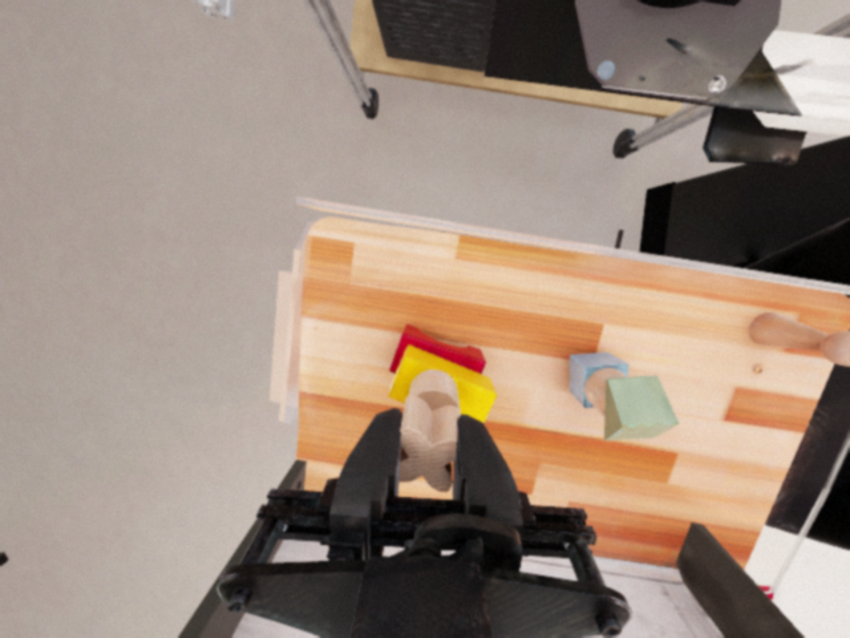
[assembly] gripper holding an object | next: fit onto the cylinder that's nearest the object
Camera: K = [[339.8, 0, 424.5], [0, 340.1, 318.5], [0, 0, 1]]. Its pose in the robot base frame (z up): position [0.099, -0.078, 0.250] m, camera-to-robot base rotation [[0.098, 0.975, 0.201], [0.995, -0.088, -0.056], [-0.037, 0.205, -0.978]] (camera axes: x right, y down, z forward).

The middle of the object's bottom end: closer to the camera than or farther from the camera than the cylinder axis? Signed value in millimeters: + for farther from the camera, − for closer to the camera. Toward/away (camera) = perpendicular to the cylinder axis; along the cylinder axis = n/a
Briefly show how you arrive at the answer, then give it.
Leading end at (427, 424), cylinder at (432, 415)
Gap along the axis ≈ 19.8 mm
Pushed straight on, it lands at (428, 404)
Its miss has a component of 10.8 px closer to the camera
Scale that way ≈ 1.79 px/mm
Offset = 10.8 / 1.79 = 6.0 mm
Answer: -6.0
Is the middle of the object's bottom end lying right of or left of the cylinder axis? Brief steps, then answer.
Leading end at (427, 424), cylinder at (432, 415)
Gap along the axis ≈ 19.8 mm
Pushed straight on, it lands at (428, 404)
Its miss has a component of 4.4 px left
Scale that way ≈ 1.94 px/mm
Offset = 4.4 / 1.94 = 2.3 mm
Answer: Left
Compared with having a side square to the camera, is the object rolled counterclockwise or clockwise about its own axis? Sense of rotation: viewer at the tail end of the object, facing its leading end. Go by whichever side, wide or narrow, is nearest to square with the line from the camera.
Clockwise
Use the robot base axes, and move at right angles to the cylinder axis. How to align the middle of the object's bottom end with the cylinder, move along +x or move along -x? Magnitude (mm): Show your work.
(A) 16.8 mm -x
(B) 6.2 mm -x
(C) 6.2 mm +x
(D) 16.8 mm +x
Move right ≈ 2.3 mm, along [0.13, 0.99, 0.00]
Move farther from the camera ≈ 6.0 mm, along [0.99, -0.13, 0.00]
x: 2.3 × 0.13 + 6.0 × 0.99 = 6.2 mm
Answer: C
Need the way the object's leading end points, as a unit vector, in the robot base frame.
[-0.09, 0.01, -1.00]
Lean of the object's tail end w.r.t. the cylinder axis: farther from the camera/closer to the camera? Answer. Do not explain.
Farther
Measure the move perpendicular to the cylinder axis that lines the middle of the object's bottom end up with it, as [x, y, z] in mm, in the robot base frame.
[6.2, 1.5, 0.0]
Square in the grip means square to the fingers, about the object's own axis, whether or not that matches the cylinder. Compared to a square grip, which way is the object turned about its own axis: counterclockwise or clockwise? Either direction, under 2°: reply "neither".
Clockwise
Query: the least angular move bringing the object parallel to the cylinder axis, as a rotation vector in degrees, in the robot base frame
[0, -5, 0]
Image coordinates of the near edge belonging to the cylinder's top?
(434, 389)
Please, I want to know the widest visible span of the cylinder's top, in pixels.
55 px
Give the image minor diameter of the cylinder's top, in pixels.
51 px
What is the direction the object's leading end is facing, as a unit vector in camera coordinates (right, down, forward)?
[0.03, -0.29, 0.96]
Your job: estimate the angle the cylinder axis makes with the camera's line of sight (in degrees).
28°
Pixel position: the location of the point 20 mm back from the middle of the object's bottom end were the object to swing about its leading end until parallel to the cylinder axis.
(426, 449)
